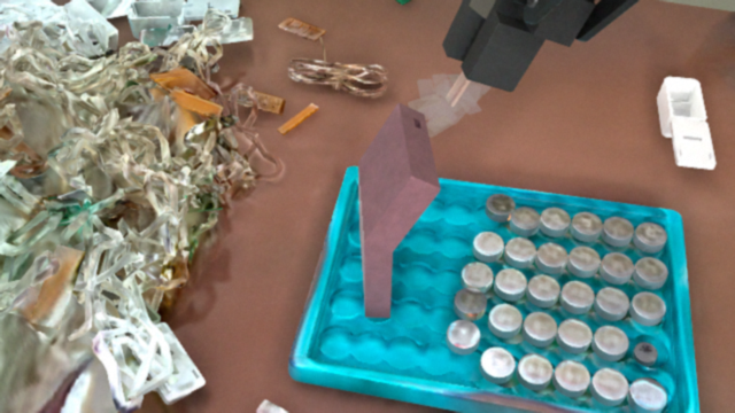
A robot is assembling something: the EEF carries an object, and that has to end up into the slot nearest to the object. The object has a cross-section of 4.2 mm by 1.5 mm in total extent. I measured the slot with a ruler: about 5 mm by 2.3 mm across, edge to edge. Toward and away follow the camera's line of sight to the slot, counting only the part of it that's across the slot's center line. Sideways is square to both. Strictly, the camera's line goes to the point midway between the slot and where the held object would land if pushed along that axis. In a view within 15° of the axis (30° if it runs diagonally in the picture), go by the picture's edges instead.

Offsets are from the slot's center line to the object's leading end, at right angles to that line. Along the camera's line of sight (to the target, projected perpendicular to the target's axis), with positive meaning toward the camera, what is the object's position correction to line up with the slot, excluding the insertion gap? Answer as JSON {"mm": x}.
{"mm": -8.2}
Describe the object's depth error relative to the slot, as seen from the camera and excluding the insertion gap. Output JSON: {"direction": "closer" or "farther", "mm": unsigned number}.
{"direction": "closer", "mm": 8.2}
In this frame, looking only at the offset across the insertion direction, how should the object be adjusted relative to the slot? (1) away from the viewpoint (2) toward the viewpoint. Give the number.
1
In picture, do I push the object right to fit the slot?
No
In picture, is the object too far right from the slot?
Yes
